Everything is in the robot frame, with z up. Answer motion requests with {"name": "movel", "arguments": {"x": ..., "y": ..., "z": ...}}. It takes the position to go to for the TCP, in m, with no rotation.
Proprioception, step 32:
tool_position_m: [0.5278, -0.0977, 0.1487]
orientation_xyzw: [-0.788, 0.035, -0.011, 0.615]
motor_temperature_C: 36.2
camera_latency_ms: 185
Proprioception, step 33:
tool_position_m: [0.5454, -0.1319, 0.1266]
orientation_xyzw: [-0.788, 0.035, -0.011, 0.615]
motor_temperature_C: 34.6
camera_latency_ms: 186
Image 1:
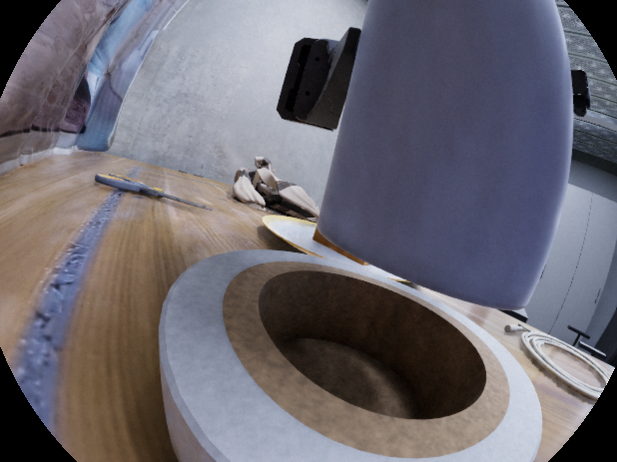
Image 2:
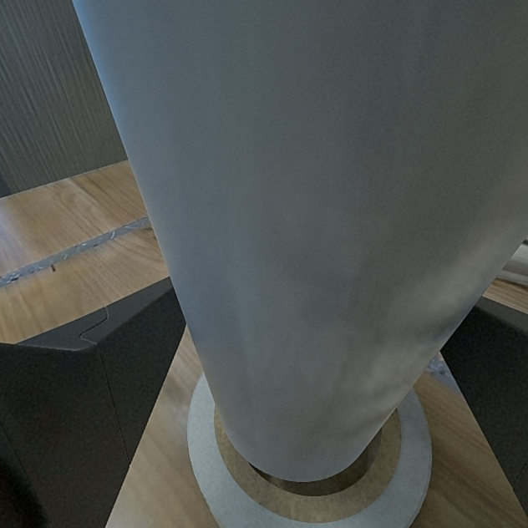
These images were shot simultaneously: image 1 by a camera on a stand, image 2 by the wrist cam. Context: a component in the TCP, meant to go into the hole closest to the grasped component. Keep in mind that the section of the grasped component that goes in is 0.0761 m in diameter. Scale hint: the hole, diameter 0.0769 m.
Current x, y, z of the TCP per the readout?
[0.5454, -0.1319, 0.1266]

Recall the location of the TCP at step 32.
[0.5278, -0.0977, 0.1487]

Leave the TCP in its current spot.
{"name": "movel", "arguments": {"x": 0.5454, "y": -0.1319, "z": 0.1266}}
